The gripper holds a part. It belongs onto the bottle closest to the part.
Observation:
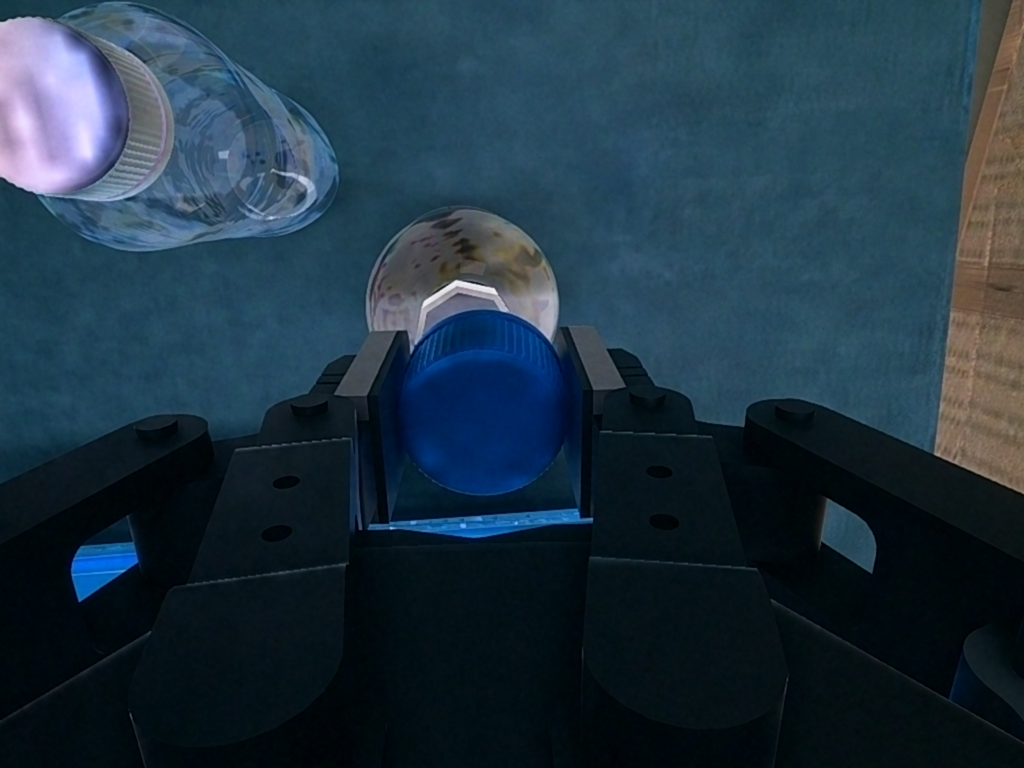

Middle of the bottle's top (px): (467, 339)
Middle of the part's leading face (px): (484, 382)
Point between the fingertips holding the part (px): (484, 387)
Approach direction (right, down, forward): [-0.08, -0.23, 0.97]
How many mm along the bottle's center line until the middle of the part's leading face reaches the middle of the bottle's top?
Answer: Unclear from nearly end-on: probably 24 to 41 mm. A side view would help.
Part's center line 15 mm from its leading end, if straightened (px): (488, 402)
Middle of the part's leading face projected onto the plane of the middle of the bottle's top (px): (479, 353)
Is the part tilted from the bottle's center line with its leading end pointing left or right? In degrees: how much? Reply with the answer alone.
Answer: Right, 3°
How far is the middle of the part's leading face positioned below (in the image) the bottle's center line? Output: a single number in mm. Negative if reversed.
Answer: 4
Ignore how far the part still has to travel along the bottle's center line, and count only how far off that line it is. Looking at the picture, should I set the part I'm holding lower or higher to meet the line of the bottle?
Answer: higher
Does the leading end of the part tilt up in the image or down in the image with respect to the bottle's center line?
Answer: Up
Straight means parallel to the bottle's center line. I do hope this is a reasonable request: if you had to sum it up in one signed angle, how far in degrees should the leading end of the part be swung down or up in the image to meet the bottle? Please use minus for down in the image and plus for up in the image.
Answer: -12°
